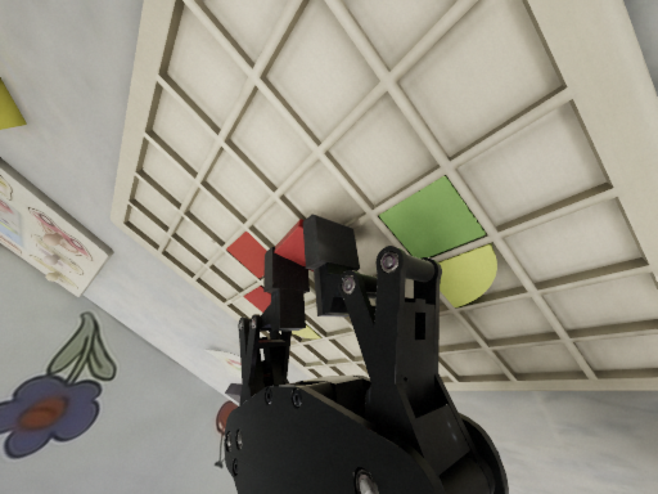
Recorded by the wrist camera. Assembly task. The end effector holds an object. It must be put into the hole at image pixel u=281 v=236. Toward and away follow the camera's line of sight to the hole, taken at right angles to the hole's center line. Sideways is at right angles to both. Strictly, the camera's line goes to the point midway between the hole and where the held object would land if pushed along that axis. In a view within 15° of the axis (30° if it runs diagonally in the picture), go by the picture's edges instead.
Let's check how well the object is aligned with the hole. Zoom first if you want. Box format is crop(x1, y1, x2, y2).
crop(210, 70, 470, 330)
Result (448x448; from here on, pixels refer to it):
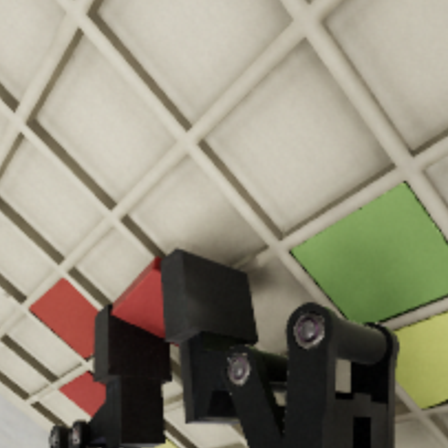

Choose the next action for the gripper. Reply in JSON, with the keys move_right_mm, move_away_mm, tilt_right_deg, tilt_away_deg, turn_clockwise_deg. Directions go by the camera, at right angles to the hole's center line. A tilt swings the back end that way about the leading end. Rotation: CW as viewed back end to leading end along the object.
{"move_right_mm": -14.1, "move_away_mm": 13.9, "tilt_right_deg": -20, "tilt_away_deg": -6, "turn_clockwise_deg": 7}

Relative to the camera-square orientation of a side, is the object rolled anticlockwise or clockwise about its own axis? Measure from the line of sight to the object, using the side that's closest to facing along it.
clockwise
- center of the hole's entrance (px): (123, 285)
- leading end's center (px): (177, 304)
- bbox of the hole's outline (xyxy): [66, 225, 186, 334]
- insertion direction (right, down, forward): [0.34, -0.61, 0.72]
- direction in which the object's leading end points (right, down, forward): [0.09, -0.82, 0.56]
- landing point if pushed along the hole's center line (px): (188, 288)
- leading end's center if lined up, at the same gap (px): (111, 300)
